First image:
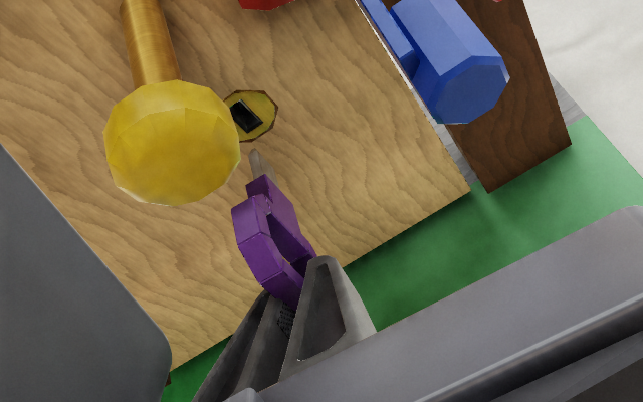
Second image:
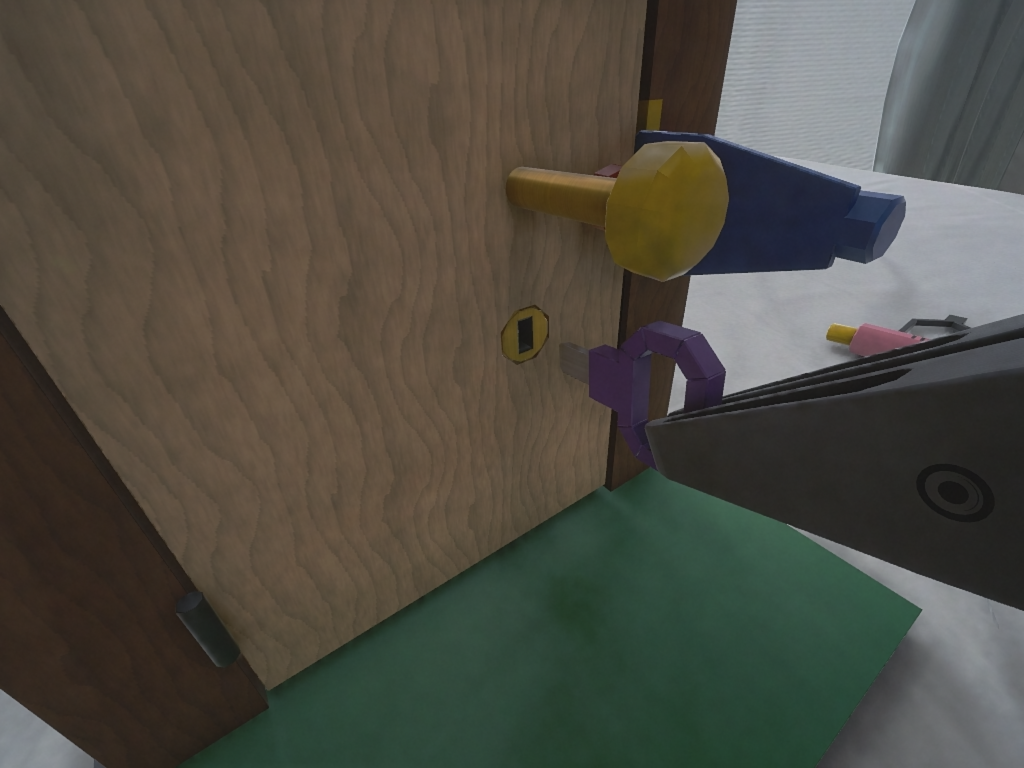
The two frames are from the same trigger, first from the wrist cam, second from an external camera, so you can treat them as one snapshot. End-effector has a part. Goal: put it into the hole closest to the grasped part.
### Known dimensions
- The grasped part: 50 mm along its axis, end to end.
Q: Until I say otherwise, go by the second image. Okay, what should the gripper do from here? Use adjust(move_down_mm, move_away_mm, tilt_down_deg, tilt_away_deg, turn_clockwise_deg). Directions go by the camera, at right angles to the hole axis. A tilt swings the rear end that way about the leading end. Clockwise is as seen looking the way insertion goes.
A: adjust(0.3, -0.2, 4, 6, 0)
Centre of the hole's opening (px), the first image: [244, 117]
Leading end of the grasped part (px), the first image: [259, 156]
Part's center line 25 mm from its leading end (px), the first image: [276, 221]
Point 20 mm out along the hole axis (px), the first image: [261, 165]
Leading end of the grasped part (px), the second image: [560, 355]
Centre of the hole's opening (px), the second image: [525, 335]
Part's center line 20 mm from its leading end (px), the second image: [609, 376]
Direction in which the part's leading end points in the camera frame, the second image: [-0.54, -0.33, 0.77]
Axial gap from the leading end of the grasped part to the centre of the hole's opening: 17.1 mm
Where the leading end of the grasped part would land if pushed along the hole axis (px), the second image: [526, 334]
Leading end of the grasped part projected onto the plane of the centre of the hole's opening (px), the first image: [244, 116]
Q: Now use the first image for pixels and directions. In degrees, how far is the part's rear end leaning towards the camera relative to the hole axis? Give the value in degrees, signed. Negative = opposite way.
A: +6
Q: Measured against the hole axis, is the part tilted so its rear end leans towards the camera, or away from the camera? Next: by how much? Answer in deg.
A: 6 degrees towards
